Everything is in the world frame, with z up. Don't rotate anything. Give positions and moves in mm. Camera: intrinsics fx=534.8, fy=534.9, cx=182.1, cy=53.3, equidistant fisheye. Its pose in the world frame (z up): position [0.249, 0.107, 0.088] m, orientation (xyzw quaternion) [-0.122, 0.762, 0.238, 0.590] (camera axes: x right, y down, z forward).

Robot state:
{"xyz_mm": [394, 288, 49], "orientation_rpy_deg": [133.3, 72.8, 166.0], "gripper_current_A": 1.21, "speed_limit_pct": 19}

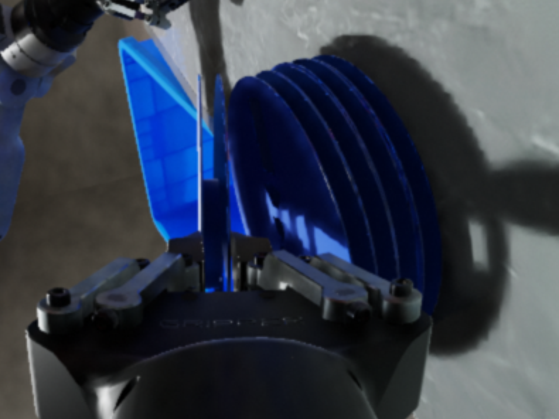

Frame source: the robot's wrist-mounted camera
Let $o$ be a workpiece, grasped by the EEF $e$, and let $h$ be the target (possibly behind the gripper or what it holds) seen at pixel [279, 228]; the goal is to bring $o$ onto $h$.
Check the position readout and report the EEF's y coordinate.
288 mm
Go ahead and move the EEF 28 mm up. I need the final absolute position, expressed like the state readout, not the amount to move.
[394, 288, 77]
